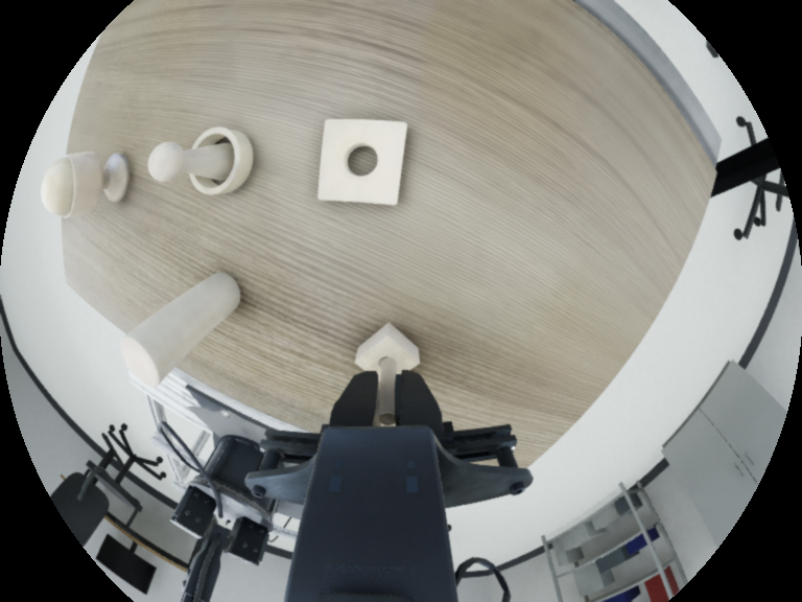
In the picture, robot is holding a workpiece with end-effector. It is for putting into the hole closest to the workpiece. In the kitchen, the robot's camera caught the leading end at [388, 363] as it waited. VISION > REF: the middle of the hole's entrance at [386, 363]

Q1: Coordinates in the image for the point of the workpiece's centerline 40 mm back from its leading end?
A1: [387, 409]

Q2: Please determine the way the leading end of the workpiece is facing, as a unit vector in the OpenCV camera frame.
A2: [-0.02, -0.36, 0.93]

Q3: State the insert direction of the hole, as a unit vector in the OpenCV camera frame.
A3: [0.00, -0.41, 0.91]

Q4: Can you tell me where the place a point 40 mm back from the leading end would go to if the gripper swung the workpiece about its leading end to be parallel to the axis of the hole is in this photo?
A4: [386, 412]

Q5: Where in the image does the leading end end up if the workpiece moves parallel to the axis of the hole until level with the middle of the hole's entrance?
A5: [389, 354]

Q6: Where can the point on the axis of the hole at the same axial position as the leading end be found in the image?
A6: [385, 372]

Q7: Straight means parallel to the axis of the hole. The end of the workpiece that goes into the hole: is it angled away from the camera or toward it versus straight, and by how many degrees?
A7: Away from the camera, 3°

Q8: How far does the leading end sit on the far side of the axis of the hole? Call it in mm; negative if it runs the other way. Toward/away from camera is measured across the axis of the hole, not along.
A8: -7

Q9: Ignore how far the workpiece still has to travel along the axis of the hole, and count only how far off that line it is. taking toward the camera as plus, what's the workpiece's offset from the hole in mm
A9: +7 mm
